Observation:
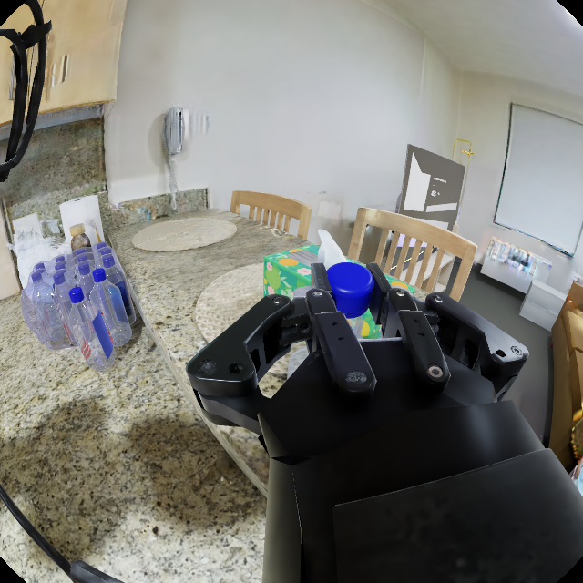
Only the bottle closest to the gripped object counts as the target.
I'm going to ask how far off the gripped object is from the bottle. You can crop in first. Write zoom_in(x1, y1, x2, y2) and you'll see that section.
zoom_in(310, 260, 410, 360)
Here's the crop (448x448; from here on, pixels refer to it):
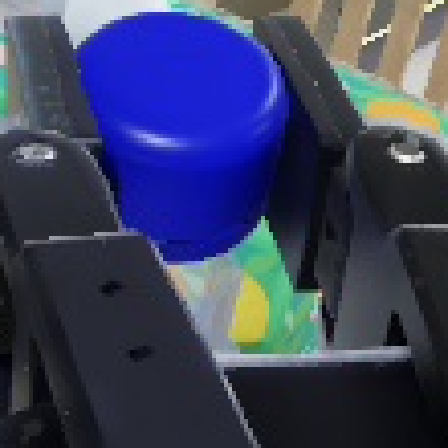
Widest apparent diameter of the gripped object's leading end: 212 px
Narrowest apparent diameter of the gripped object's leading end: 150 px
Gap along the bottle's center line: 0.0116 m
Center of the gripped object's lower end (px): (161, 184)
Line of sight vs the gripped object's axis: 45°
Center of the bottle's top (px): (161, 256)
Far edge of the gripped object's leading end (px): (174, 114)
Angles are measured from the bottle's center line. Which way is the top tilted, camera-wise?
Toward the camera.
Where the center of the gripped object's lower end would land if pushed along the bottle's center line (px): (148, 254)
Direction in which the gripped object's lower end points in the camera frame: [0.02, 0.72, 0.69]
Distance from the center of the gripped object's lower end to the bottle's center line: 0.0019 m
